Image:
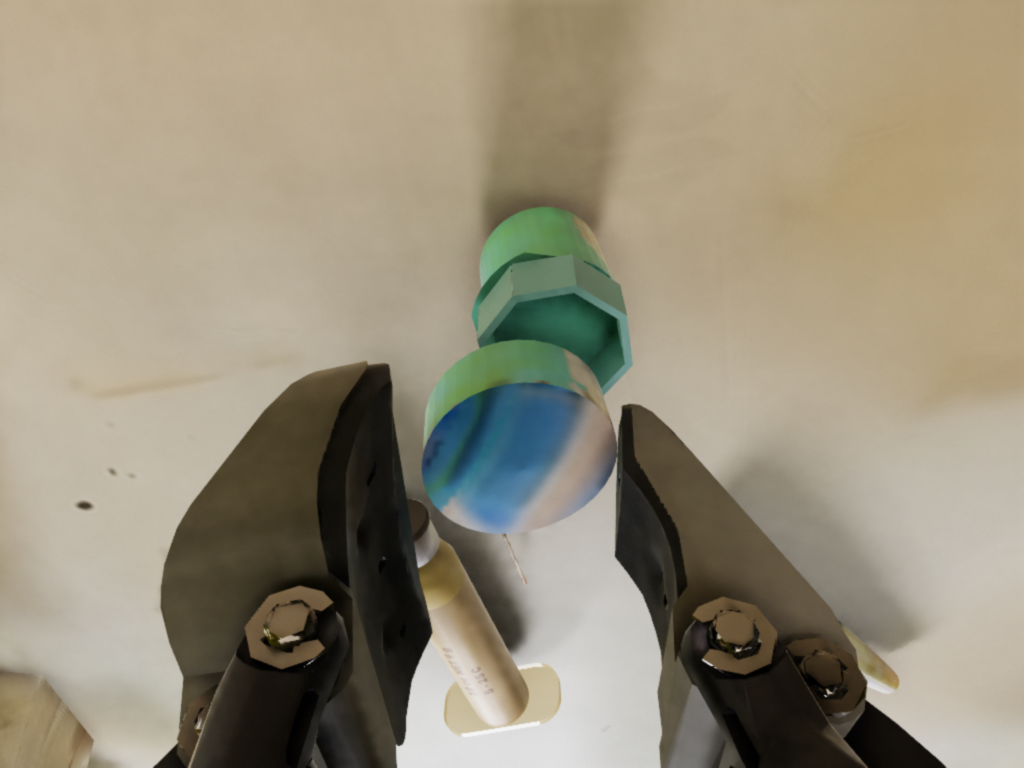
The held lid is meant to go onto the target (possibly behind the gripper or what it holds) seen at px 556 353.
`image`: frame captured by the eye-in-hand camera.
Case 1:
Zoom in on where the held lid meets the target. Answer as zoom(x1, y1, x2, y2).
zoom(240, 180, 680, 620)
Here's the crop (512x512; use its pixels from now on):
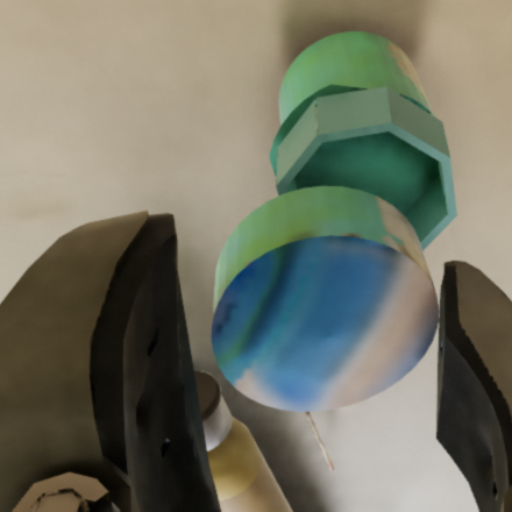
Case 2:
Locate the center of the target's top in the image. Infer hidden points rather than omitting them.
(367, 202)
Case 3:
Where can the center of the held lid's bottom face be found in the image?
(318, 276)
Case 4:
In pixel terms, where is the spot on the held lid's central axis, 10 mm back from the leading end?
(319, 319)
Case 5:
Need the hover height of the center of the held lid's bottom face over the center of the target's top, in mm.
8.7 mm
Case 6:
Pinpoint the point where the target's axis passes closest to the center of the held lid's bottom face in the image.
(371, 238)
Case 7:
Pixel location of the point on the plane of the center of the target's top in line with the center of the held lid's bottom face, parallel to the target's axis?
(317, 239)
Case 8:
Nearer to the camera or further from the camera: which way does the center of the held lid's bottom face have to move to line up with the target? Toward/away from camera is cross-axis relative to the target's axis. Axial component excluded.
nearer
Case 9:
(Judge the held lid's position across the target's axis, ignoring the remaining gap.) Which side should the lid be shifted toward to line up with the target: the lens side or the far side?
the lens side
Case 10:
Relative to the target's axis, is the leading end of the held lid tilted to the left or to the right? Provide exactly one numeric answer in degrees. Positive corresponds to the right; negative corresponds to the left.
-1
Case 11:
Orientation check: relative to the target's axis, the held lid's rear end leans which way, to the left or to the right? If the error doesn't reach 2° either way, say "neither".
neither
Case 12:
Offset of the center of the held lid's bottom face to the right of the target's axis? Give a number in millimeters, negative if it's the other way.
-8.1
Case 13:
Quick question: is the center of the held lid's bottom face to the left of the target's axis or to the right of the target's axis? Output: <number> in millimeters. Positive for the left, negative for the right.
8.1
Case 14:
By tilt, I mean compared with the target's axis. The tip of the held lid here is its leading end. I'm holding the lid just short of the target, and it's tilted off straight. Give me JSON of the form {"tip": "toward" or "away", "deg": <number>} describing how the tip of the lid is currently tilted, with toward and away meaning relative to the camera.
{"tip": "away", "deg": 6}
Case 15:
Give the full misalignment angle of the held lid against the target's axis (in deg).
6°
